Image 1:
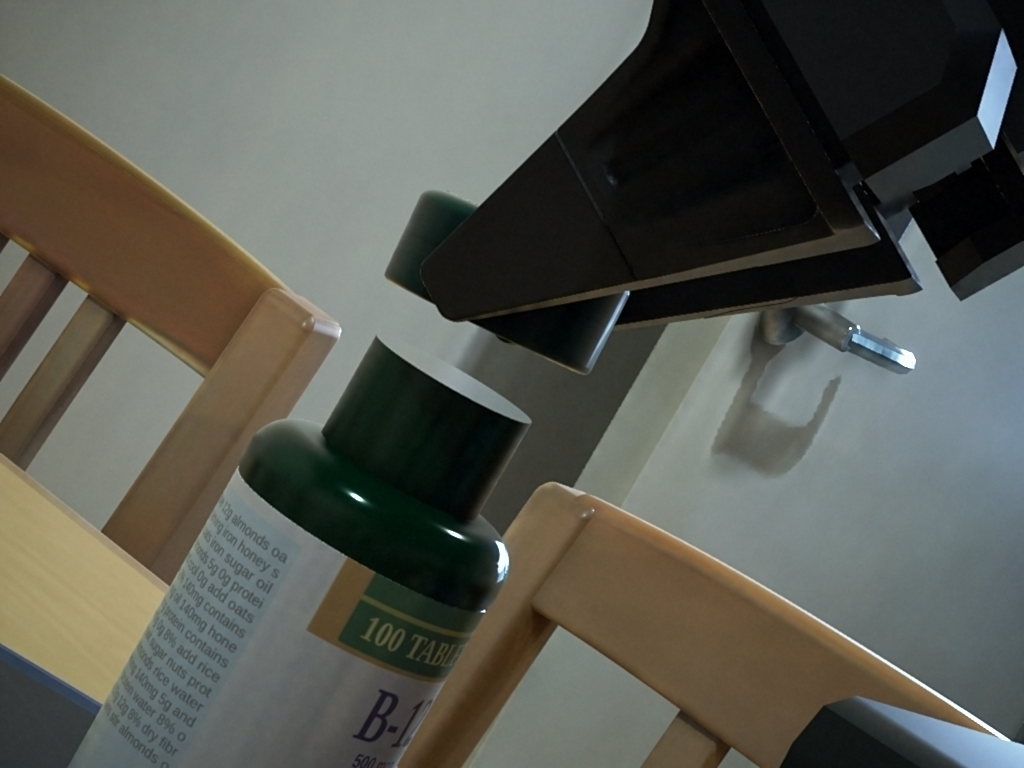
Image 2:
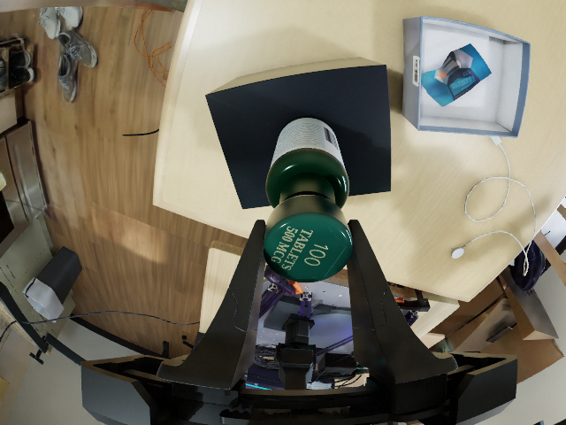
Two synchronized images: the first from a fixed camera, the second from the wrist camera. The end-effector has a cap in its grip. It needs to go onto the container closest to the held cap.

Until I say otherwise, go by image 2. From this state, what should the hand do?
Tilt the cap's tail end 3° left and 5° away from the camera, pivoting on its leading end. Then push it straight on.
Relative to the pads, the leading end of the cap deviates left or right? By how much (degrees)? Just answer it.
0°
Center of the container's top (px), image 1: x=454, y=378
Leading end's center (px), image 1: x=485, y=327
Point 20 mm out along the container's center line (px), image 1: x=511, y=278
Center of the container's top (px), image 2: x=307, y=216
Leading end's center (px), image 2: x=306, y=229
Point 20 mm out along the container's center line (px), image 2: x=307, y=242
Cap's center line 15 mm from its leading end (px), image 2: x=308, y=249
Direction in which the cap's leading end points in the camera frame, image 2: [0.03, -0.53, 0.85]
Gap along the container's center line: 10.4 mm
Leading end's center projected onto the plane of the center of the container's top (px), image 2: x=306, y=216
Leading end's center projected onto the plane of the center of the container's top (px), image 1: x=455, y=379
